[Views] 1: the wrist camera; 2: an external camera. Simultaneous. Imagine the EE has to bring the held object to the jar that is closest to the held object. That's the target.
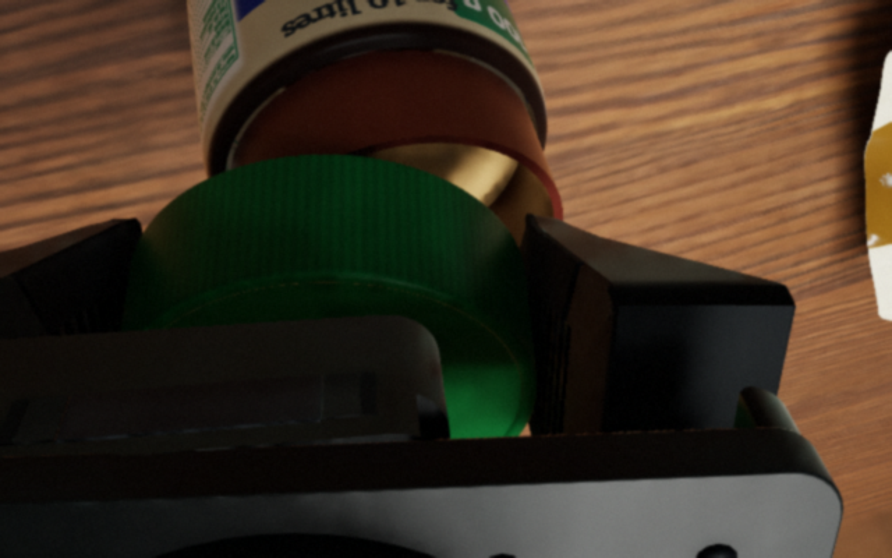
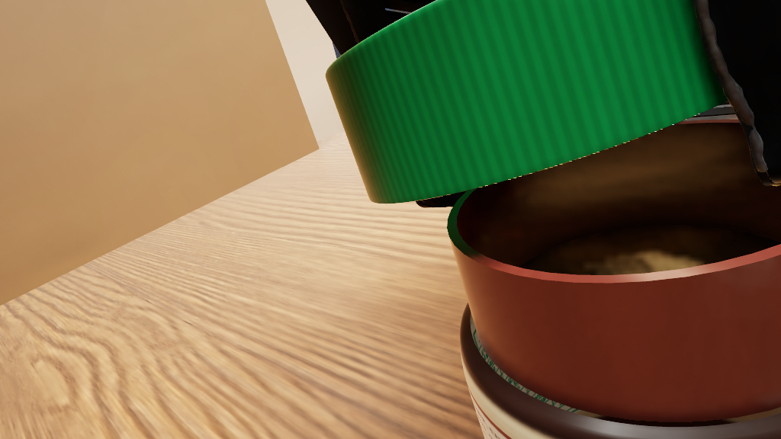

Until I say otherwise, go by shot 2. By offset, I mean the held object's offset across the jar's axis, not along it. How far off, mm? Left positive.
11.2 mm

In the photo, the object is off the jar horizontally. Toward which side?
The left side

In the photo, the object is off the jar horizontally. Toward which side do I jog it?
The right side

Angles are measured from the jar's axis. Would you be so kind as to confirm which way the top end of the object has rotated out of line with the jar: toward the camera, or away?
Away

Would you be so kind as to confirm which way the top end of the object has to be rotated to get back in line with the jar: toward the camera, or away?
Toward

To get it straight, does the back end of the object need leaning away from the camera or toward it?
Toward the camera

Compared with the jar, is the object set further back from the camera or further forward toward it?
Further back

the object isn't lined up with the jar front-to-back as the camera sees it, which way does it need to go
forward, toward the camera

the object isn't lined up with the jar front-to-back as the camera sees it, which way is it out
back, away from the camera

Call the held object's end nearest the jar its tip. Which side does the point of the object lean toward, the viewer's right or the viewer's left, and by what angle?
The viewer's right, 6.1°
